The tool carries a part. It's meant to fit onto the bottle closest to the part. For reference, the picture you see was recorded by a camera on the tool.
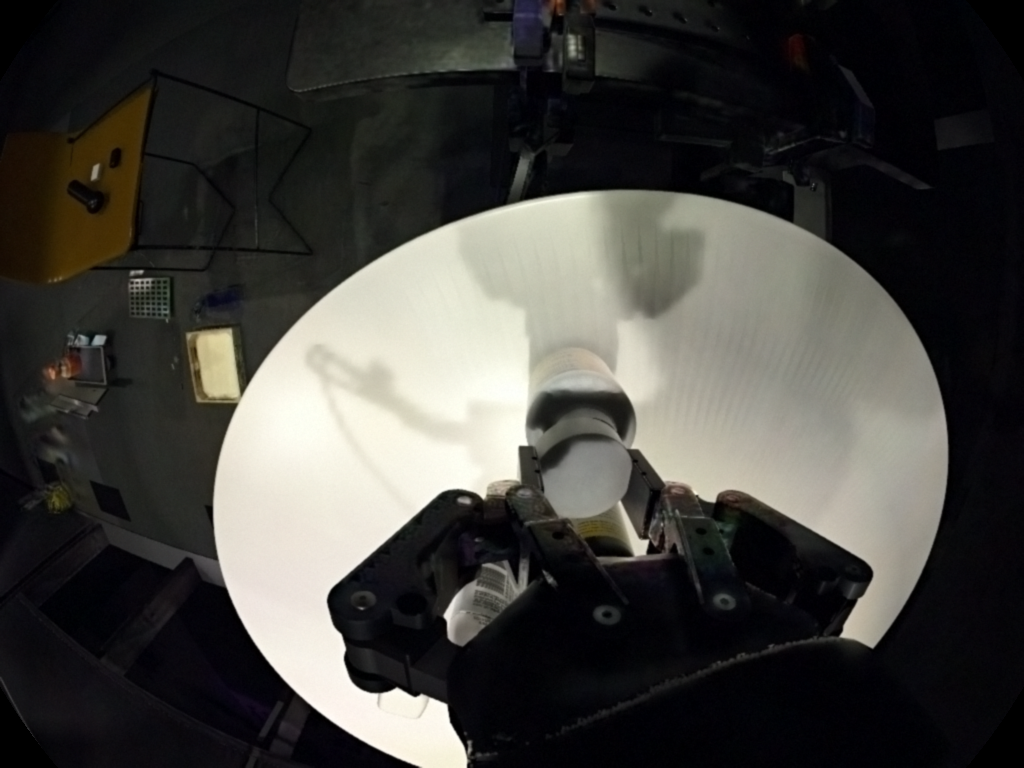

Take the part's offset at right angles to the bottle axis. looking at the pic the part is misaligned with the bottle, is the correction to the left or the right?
to the right

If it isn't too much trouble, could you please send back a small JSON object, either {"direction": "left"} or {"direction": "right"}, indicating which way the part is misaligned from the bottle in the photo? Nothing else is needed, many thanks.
{"direction": "left"}

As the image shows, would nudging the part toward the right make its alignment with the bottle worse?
No

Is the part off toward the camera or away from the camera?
toward the camera

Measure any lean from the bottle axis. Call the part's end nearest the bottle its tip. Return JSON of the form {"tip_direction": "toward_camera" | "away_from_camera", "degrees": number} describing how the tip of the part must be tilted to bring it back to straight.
{"tip_direction": "away_from_camera", "degrees": 4}

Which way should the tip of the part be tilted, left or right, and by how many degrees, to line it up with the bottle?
Right, 4 degrees

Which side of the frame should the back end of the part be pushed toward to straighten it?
Left

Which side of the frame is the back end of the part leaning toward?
Right
